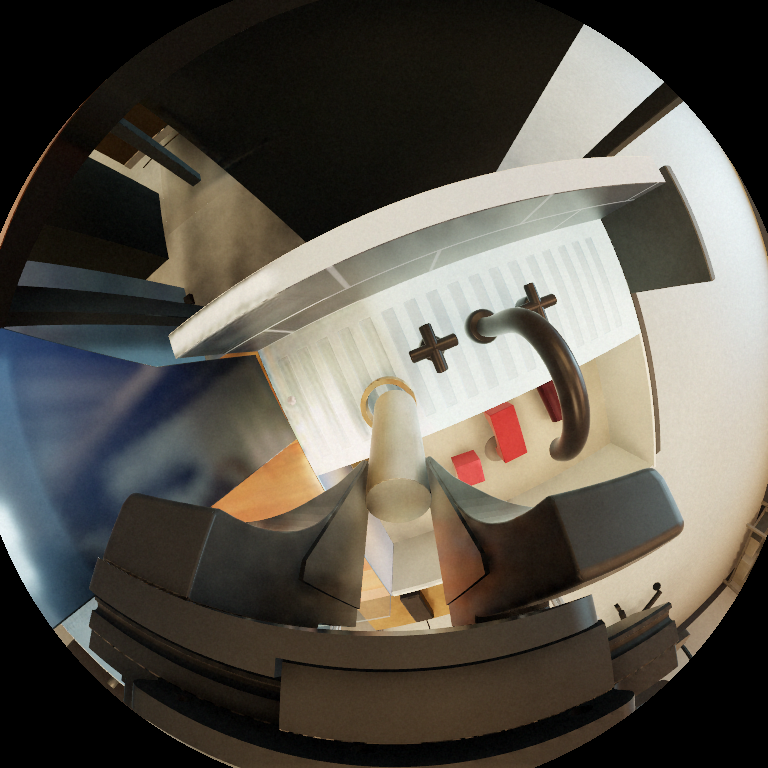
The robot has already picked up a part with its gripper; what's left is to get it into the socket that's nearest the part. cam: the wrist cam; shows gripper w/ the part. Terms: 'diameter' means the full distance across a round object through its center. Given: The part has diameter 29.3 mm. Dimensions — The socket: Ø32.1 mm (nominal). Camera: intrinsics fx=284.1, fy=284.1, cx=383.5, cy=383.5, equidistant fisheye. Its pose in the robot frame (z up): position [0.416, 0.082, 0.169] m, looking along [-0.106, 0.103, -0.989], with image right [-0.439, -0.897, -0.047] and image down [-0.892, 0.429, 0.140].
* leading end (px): [395, 408]
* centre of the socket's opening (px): [388, 406]
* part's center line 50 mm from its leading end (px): [396, 451]
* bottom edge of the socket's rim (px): [388, 428]
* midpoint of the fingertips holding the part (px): [394, 464]
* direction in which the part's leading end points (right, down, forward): [0.02, -0.39, 0.92]

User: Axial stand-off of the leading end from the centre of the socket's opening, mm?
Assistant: Can't tell exactly when looking along the axis: about 1 to 22 mm. A look from the side would settle it.
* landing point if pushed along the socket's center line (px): [395, 407]

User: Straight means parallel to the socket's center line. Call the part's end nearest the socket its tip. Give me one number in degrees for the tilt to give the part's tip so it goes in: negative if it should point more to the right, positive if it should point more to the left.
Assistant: -2°

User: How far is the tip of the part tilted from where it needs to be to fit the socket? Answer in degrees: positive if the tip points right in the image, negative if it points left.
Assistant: -2°

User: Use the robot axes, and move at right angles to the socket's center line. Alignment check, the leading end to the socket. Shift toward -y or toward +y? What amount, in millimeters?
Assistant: +y, 4.2 mm

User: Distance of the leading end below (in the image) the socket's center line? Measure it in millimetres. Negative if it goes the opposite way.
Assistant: 0.4

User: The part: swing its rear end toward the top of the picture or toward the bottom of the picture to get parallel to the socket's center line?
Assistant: up

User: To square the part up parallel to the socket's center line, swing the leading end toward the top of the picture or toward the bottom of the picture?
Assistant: down

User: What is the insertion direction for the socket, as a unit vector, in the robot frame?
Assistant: [0.00, 0.00, -1.00]

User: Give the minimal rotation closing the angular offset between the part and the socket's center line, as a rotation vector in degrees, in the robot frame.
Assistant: [5, 14, 0]
